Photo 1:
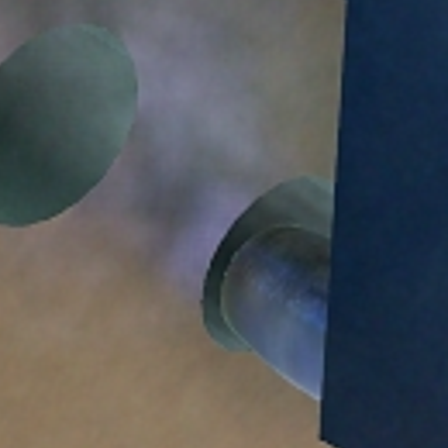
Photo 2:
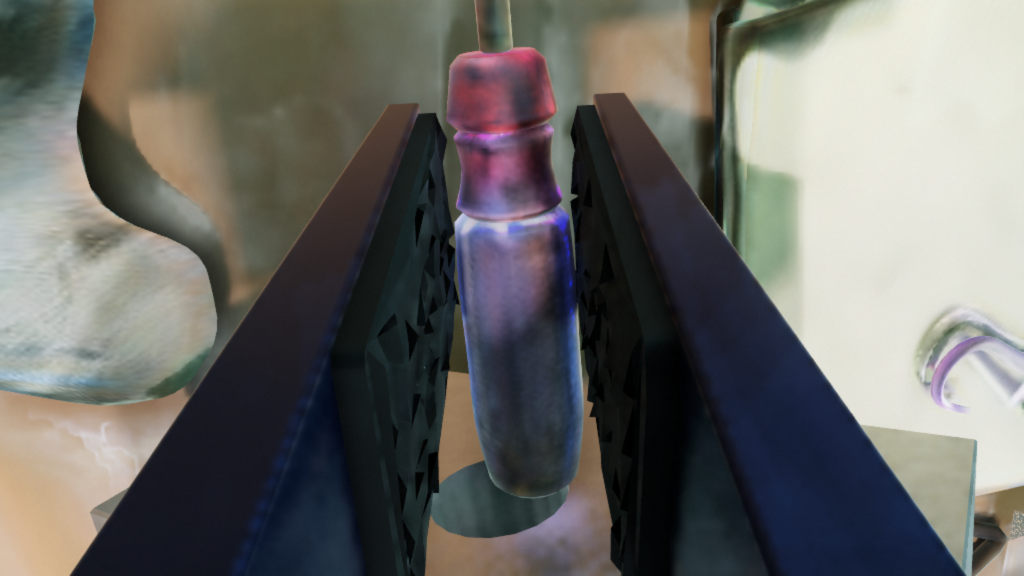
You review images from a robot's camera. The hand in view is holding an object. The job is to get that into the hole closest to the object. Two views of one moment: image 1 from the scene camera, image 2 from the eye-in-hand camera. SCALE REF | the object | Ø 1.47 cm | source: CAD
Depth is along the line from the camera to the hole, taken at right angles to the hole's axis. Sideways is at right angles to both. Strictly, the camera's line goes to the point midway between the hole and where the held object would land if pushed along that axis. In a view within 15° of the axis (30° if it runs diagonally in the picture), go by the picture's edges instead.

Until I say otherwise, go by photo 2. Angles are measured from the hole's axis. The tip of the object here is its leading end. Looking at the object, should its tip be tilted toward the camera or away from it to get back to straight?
toward
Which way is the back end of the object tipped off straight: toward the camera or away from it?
The back end is tipped toward the camera.
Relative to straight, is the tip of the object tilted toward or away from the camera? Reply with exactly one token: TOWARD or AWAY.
AWAY
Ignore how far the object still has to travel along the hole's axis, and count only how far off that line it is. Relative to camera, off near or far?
Near
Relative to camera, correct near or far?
Far
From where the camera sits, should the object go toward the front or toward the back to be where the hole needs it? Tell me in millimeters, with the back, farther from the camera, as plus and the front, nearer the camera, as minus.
+2.0 mm
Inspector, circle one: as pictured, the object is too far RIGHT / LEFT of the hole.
Right
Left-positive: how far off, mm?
-5.4 mm
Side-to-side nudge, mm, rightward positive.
-5.4 mm
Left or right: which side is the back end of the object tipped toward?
Right
